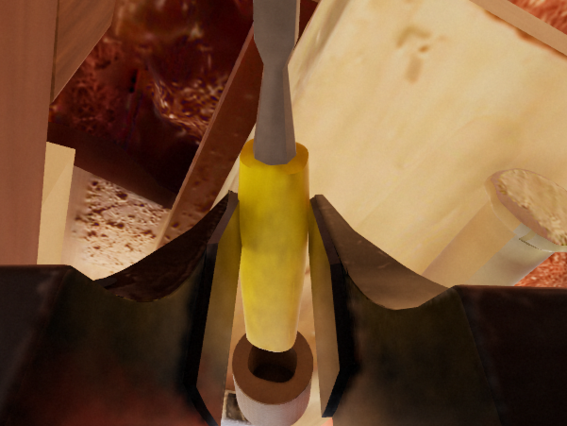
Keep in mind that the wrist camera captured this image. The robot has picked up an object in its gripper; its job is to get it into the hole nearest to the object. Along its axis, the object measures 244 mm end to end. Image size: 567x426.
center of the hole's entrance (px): [272, 360]
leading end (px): [271, 337]
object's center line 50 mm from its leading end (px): [272, 275]
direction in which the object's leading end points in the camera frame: [-0.01, 0.76, 0.65]
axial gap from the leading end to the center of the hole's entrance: 3.81 cm
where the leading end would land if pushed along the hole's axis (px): [272, 372]
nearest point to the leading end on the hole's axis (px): [271, 324]
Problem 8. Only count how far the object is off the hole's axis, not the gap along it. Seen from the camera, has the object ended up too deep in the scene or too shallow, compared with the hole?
Too shallow
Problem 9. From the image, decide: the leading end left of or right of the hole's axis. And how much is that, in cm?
left, 0.03 cm
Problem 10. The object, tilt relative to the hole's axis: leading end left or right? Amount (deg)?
left, 1 deg
